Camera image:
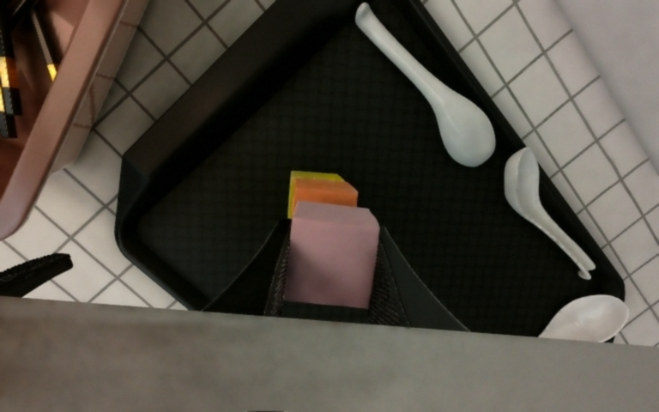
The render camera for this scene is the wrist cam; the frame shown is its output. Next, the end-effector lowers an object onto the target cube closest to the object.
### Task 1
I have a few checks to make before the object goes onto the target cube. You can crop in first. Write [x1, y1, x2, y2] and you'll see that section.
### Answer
[250, 120, 420, 290]
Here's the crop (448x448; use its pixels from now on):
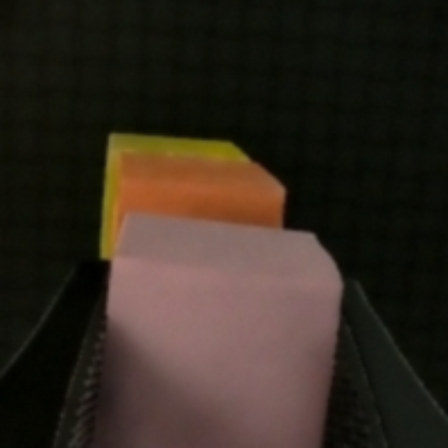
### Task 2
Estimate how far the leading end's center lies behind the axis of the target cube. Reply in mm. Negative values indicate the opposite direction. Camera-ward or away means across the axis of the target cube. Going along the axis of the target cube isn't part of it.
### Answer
3
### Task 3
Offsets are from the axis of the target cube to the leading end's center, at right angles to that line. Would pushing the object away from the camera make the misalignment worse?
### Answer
Yes
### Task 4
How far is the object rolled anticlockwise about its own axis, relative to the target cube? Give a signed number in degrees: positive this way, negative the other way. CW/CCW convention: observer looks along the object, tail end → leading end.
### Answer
-2
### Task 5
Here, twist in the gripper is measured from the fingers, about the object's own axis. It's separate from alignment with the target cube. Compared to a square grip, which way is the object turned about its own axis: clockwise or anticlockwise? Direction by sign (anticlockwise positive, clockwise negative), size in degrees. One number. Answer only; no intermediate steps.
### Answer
-1
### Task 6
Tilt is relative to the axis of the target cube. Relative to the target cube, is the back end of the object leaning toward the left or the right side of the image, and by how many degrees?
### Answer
Toward the left side, 3 degrees
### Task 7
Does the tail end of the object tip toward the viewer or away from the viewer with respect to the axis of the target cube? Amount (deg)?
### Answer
2° toward
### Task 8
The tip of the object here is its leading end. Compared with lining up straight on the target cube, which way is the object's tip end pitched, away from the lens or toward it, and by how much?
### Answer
Away from the lens, 2°
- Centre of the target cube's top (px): (196, 263)
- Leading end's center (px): (208, 311)
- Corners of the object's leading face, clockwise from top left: (125, 210), (314, 232), (287, 407), (105, 388)
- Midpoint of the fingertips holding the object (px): (214, 303)
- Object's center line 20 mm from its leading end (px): (213, 349)
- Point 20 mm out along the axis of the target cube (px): (205, 291)
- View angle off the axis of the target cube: 16°
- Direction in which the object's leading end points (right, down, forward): [-0.04, -0.20, 0.98]
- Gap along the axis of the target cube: 23 mm
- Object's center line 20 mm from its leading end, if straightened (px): (220, 351)
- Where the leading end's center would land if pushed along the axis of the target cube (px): (197, 276)
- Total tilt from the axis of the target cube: 4°
